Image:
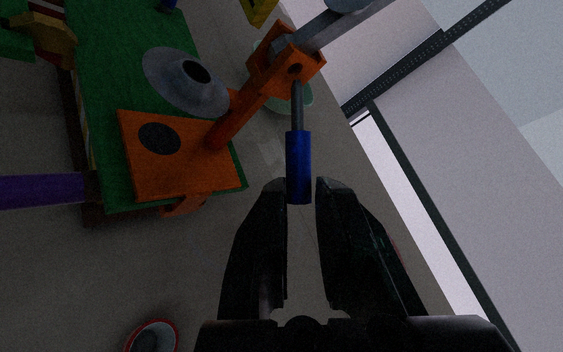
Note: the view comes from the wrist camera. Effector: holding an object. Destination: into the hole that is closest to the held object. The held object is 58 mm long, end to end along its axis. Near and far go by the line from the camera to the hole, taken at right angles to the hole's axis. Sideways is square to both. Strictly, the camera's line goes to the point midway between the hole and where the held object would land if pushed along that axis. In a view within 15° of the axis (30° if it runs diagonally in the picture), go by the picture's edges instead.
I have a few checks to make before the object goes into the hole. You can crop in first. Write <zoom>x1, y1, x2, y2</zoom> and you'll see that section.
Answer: <zoom>250, 40, 350, 140</zoom>
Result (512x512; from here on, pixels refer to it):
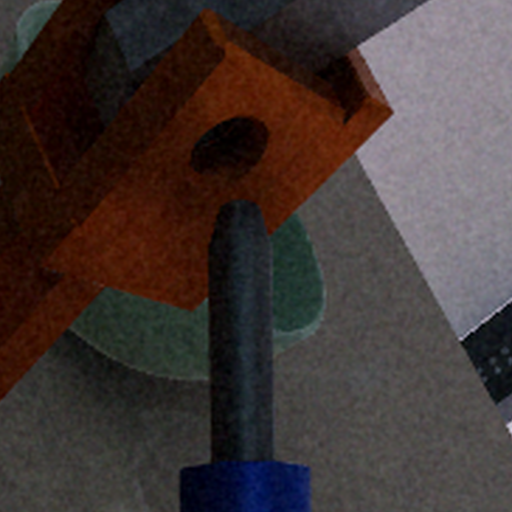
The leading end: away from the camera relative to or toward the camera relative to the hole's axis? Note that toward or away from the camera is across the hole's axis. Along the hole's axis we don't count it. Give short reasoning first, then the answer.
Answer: Leading end at (239, 205), hole at (226, 152)
Gap along the axis ≈ 3.0 mm
Pushed straight in, it lands at (227, 180)
Its miss has a component of 24.1 px away from the camera
Scale that way ≈ 6.74 px/mm
Offset = 24.1 / 6.74 = 3.6 mm
Final answer: away
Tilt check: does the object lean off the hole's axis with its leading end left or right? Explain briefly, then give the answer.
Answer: Leading end at (239, 205)
20 mm back along its center line: (242, 423)
If it were straight, that would be at (326, 386)
The difference has a component of 94.0 px left
At about 11.24 px/mm, that's 94.0 / 11.24 = 8.4 mm
Its back end leans asin(8.4 / 20) = 25° that way, so its leading end points right
Final answer: right
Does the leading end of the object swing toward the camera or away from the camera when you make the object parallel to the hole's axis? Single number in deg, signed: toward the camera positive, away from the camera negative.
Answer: -9
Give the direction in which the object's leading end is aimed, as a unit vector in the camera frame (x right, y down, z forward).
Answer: [-0.02, -1.00, -0.04]
